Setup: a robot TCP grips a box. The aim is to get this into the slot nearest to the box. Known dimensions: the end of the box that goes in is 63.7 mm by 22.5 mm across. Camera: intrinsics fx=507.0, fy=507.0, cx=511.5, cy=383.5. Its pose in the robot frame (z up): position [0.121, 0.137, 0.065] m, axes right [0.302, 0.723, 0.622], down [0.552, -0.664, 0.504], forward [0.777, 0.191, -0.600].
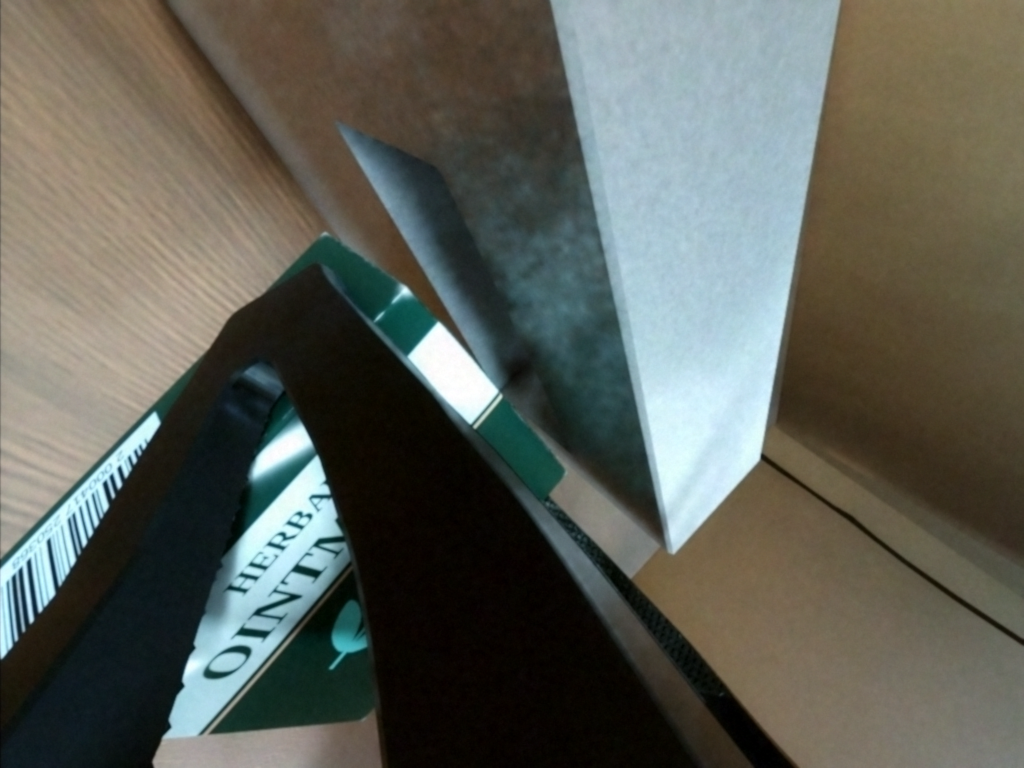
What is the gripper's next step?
Tilt the box's tail end 7° toward the top of the picture and 3° to the near side, pivoting on its leading end. Shift the box 5.8 mm toward the top of the picture and 2.5 mm to the near side. Then guide it straight in.

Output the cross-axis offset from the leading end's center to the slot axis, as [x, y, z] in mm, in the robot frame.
[-5.8, 0.0, -2.5]

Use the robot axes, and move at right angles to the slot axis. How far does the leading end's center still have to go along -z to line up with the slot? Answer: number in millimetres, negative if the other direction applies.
2.5

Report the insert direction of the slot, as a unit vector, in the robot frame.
[0.00, 1.00, 0.00]
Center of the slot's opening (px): (479, 324)
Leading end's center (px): (474, 373)
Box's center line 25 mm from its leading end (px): (377, 484)
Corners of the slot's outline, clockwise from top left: (331, 117), (440, 168), (576, 458), (496, 391)
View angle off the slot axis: 77°
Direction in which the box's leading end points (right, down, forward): [0.65, -0.75, 0.13]
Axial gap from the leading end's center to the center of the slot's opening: 6.1 mm
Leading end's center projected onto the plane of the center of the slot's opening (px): (499, 351)
